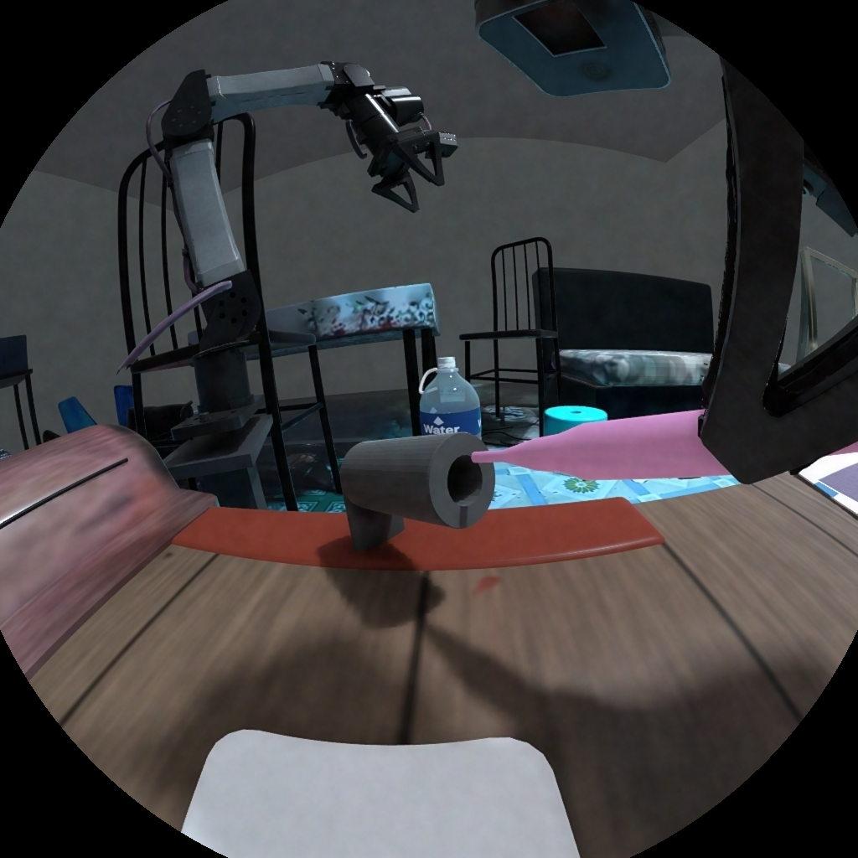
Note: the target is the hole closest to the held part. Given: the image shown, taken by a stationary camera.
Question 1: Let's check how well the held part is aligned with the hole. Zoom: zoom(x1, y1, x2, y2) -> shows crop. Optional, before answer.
zoom(430, 350, 640, 560)
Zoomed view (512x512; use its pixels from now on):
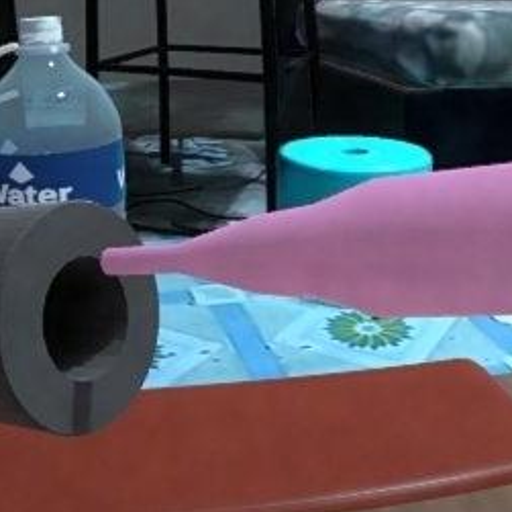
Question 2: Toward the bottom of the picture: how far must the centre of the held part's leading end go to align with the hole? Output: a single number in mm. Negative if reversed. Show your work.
Leading end at [109, 261], hole at [87, 318]
Gap along the axis ≈ 2.3 mm
Pushed straight in, it lands at [93, 262]
Its miss has a component of 56.8 px toward the top of the picture
Scale that way ≈ 9.57 px/mm
Offset = 56.8 / 9.57 = 5.9 mm
Final answer: 5.9
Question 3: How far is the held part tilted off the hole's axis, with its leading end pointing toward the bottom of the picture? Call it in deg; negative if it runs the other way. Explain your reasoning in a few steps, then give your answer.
Leading end at [109, 261]
30 mm back along its center line: [383, 247]
If it were straight, that would be at [383, 251]
The difference has a component of 4.8 px toward the top of the picture
At about 12.5 px/mm, that's 4.8 / 12.5 = 0.4 mm
Its back end leans asin(0.4 / 30) = 1° that way, so its leading end points toward the bottom of the picture
Final answer: 1
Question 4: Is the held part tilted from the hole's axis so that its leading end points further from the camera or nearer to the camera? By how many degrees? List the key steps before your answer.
Leading end at [109, 261]
30 mm back along its center line: [383, 247]
If it were straight, that would be at [383, 251]
The difference has a component of 0.8 px nearer to the camera
At about 4.5 px/mm, that's 0.8 / 4.5 = 0.2 mm
Its back end leans asin(0.2 / 30) = 0° that way
Final answer: 0°
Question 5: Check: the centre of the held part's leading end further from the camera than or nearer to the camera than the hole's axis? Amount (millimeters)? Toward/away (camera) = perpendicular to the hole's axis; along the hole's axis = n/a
0.8 mm further
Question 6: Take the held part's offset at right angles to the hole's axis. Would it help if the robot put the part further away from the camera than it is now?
No
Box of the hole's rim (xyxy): [41, 255, 128, 381]
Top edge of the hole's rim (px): [88, 255]
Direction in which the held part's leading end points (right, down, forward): [-0.64, 0.09, 0.76]
